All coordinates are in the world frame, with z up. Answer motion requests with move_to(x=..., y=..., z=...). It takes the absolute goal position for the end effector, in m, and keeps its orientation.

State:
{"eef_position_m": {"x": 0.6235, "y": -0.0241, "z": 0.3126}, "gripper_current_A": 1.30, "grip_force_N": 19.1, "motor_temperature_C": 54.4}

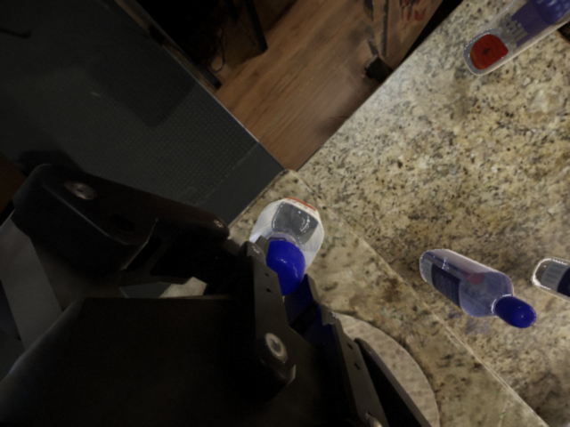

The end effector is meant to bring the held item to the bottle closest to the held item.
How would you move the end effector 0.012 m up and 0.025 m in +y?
move_to(x=0.6235, y=0.0009, z=0.3246)
